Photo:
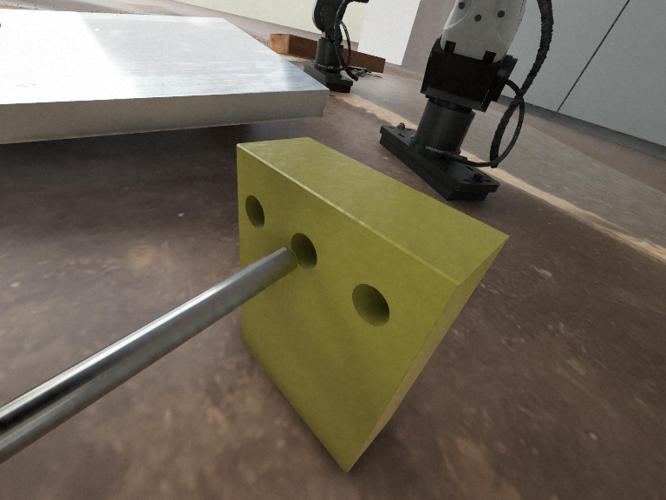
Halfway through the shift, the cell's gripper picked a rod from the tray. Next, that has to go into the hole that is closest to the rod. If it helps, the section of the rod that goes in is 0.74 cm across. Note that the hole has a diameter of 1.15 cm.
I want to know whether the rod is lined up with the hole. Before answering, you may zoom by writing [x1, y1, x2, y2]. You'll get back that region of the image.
[180, 200, 360, 380]
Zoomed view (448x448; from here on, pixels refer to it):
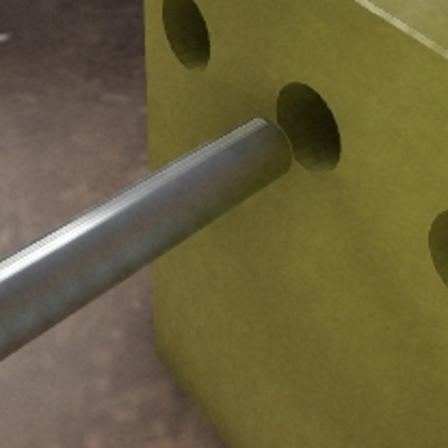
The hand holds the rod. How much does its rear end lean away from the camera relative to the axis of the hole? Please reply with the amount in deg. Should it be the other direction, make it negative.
-0.9
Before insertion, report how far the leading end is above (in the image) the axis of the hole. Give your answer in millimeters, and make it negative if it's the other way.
0
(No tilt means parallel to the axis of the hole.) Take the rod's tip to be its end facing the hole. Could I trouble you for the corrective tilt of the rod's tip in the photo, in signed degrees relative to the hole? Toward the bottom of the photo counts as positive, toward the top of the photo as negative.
+7.1°
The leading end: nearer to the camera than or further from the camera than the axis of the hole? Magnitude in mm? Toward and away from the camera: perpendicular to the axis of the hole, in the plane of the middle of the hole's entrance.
0 mm
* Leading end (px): (275, 141)
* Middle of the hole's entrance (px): (307, 129)
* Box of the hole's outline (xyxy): [275, 82, 341, 175]
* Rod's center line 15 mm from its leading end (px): (163, 209)
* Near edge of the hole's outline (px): (334, 117)
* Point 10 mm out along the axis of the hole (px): (236, 159)
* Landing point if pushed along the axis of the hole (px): (307, 127)
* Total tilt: 7.1 degrees
